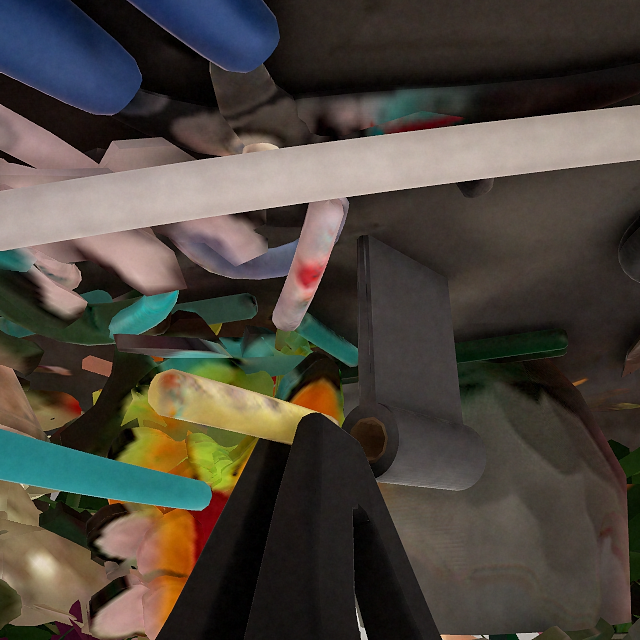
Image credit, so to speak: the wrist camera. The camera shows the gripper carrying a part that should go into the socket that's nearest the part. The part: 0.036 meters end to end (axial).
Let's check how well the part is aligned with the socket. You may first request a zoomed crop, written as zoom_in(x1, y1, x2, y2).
zoom_in(160, 300, 440, 580)
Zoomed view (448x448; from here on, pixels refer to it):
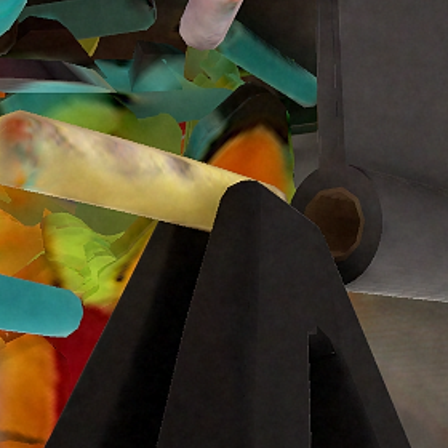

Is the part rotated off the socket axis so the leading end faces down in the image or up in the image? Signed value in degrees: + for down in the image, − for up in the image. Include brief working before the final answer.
Leading end at [277, 218]
30 mm back along its center line: [51, 158]
If it were straight, that would be at [50, 177]
The difference has a component of 19.6 px up in the image
At about 11.66 px/mm, that's 19.6 / 11.66 = 1.7 mm
Its tail end leans asin(1.7 / 30) = 3° that way, so its leading end points down in the image
Final answer: 3

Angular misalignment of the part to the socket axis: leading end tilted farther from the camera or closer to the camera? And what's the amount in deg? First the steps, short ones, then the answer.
Leading end at [277, 218]
30 mm back along its center line: [51, 158]
If it were straight, that would be at [50, 177]
The difference has a component of 3.9 px farther from the camera
At about 6.73 px/mm, that's 3.9 / 6.73 = 0.6 mm
Its tail end leans asin(0.6 / 30) = 1° that way, so its leading end points closer to the camera
Final answer: closer, 1°

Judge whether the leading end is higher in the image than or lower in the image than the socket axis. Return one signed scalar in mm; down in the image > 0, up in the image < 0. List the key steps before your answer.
Leading end at [277, 218], socket at [332, 224]
Gap along the axis ≈ 7.0 mm
Pushed straight in, it lands at [318, 225]
Its miss has a component of 2.9 px down in the image
Scale that way ≈ 9.07 px/mm
Offset = 2.9 / 9.07 = 0.3 mm
Final answer: 0.3

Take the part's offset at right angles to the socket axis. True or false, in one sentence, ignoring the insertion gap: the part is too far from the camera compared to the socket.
True, it is too far from the camera.

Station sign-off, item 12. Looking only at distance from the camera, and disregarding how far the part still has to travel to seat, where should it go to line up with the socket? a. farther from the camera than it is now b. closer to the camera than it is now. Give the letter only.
b

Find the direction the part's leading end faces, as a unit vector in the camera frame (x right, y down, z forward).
[0.67, 0.30, 0.67]

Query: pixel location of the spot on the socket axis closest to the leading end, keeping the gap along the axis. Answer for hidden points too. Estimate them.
[291, 217]

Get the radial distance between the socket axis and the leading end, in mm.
1.9 mm
